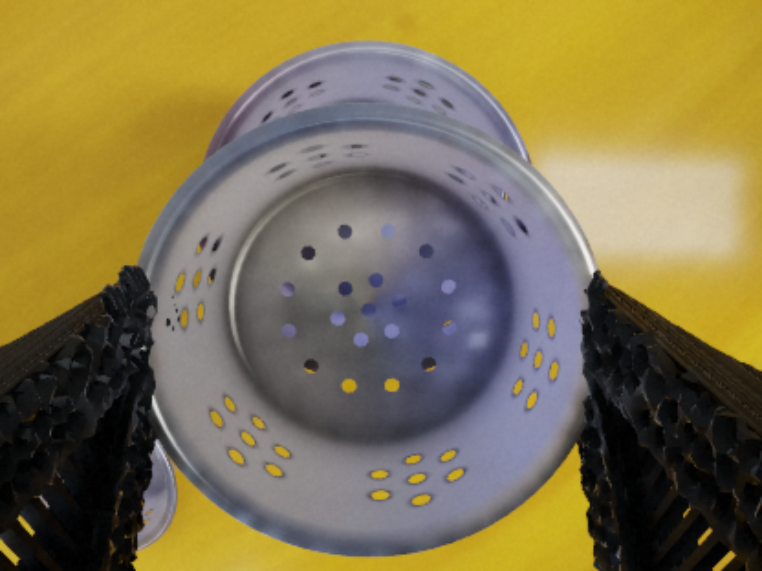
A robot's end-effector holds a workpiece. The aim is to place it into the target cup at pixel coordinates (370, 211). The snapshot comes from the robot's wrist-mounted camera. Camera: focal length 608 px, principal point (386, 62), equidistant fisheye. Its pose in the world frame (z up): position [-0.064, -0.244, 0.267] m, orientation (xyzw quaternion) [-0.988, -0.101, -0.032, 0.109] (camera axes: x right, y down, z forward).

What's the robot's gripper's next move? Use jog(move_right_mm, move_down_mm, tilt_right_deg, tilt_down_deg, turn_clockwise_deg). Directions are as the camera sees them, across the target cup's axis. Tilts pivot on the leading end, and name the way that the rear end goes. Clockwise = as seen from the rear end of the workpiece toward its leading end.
jog(0.7, -20.5, 4, 2, 0)
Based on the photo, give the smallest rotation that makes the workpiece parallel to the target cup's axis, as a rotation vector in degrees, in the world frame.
[1, 4, 0]
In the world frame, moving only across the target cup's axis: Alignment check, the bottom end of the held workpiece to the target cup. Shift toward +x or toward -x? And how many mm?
3.3 mm -x
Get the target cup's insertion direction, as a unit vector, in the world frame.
[0.00, 0.00, -1.00]
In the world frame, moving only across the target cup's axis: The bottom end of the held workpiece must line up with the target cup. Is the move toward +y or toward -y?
+y
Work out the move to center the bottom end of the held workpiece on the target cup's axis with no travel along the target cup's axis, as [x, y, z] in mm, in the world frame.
[-3.3, 20.2, 0.0]
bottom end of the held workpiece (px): (368, 309)
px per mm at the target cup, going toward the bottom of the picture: 4.7
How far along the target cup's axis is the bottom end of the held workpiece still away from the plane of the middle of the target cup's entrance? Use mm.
Unclear when looking along the axis: roughly 0 to 13 mm. A look from the side would help.
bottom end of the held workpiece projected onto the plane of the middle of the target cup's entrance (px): (367, 306)
